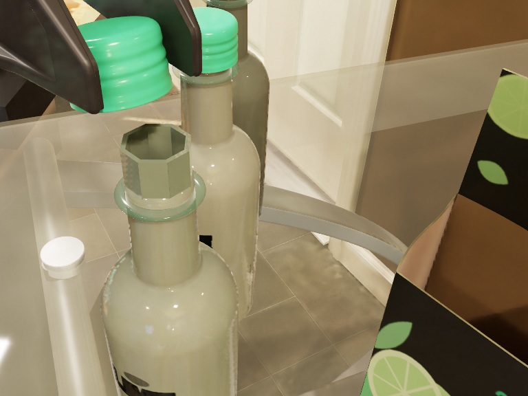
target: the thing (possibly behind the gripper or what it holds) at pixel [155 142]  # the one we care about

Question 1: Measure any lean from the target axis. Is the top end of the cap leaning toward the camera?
No
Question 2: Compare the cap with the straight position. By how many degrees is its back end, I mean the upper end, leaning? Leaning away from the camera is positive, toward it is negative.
+13°
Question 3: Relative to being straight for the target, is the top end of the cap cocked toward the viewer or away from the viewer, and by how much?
Away from the viewer, 13°
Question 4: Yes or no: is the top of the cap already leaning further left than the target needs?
yes
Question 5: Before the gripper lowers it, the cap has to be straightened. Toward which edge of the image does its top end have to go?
Right
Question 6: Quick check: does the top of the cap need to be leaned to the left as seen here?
No.
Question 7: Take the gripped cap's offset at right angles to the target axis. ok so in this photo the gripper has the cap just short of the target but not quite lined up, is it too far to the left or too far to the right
too far to the left
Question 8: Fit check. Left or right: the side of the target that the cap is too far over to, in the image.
Left
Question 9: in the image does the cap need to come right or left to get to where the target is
right
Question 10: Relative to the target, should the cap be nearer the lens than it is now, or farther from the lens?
Farther
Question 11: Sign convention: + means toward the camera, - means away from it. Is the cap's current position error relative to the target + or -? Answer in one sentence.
The error is +.
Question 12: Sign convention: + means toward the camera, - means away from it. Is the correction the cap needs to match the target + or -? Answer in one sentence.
The correction is -.
